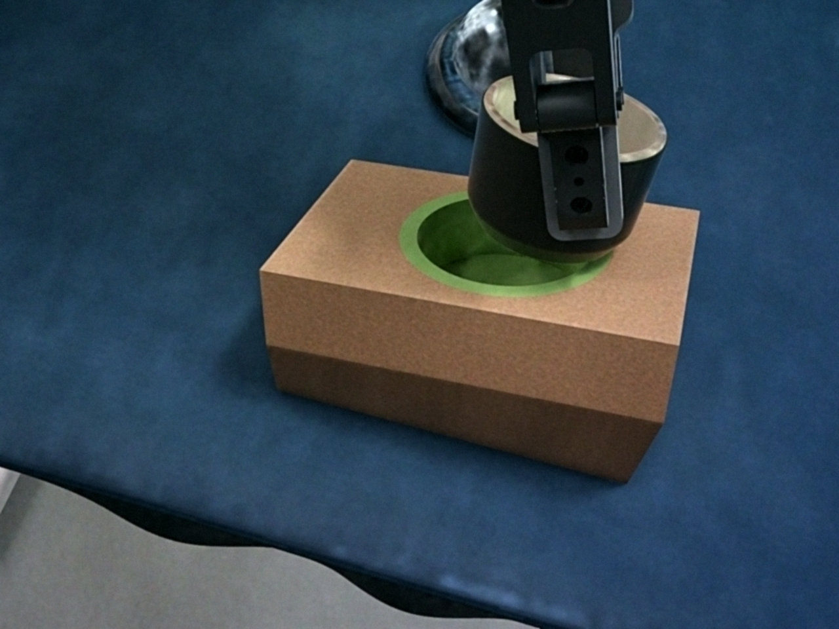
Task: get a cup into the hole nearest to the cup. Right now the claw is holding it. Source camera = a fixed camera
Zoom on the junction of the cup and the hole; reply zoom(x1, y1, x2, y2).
zoom(240, 30, 730, 520)
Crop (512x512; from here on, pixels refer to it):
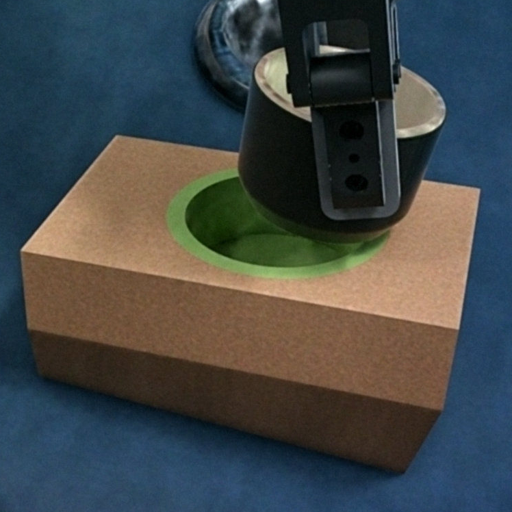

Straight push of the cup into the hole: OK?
No. Tilt the cup's tail end 9° left, pivoting on its leading end. Move the cup 12.9 mm left and 1.0 mm farther from the camera. Then slide it straight in.

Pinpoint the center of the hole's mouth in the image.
(277, 217)

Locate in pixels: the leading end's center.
(318, 203)

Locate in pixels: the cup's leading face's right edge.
(392, 218)

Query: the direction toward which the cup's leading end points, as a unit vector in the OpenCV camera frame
[-0.16, 0.79, 0.59]

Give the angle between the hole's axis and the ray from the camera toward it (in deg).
60

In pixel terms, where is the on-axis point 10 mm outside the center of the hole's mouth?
(279, 190)

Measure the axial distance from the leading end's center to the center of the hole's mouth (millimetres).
6.9

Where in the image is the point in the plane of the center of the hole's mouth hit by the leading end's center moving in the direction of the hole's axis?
(316, 221)

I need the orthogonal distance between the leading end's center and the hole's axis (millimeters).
13.0
